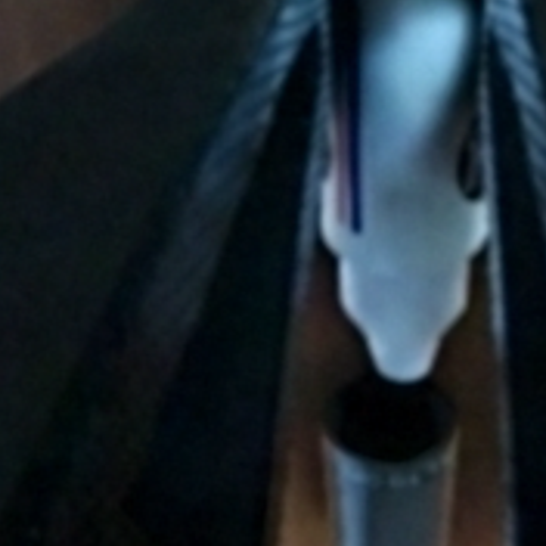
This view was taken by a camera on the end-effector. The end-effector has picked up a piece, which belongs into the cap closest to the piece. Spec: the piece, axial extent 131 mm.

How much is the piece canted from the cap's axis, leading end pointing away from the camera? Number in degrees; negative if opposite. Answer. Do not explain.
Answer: -1
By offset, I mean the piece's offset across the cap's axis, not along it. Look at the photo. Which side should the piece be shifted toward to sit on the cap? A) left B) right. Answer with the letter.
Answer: A
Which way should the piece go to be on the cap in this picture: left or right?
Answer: left
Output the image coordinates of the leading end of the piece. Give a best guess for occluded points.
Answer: [403, 398]
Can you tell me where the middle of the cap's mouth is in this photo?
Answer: [389, 415]
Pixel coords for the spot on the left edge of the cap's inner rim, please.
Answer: [330, 414]
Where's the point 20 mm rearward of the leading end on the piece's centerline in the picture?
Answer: [404, 278]
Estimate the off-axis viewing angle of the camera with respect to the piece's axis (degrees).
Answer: 40
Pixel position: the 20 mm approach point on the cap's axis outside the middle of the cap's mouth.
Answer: [389, 302]
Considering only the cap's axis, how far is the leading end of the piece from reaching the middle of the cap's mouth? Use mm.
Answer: 4 mm
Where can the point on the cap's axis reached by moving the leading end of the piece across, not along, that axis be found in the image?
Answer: [389, 395]
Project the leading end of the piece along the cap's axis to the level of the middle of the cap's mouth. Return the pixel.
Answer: [403, 418]
